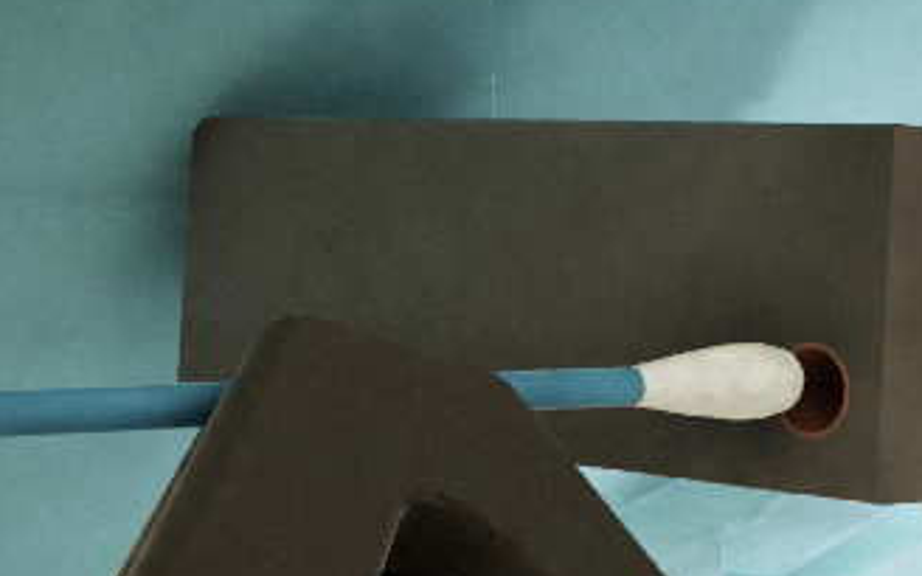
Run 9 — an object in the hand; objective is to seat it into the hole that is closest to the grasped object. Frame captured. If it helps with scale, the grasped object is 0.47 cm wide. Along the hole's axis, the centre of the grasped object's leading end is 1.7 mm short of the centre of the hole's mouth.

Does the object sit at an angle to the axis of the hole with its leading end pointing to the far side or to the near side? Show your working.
Leading end at (794, 379)
50 mm back along its center line: (119, 407)
If it were straight, that would be at (166, 389)
The difference has a component of 49.4 px to the far side
At about 12.71 px/mm, that's 49.4 / 12.71 = 3.9 mm
Its rear end leans asin(3.9 / 50) = 4° that way, so its leading end points to the near side
Answer: near side

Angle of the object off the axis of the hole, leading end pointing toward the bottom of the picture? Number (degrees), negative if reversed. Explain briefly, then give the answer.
Leading end at (794, 379)
50 mm back along its center line: (119, 407)
If it were straight, that would be at (166, 389)
The difference has a component of 16.9 px toward the bottom of the picture
At about 20.3 px/mm, that's 16.9 / 20.3 = 0.8 mm
Its rear end leans asin(0.8 / 50) = 1° that way, so its leading end points toward the top of the picture
Answer: -1
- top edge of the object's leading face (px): (793, 347)
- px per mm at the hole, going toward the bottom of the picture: 15.5
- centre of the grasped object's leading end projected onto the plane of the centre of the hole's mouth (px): (810, 378)
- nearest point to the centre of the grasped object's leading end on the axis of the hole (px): (794, 390)
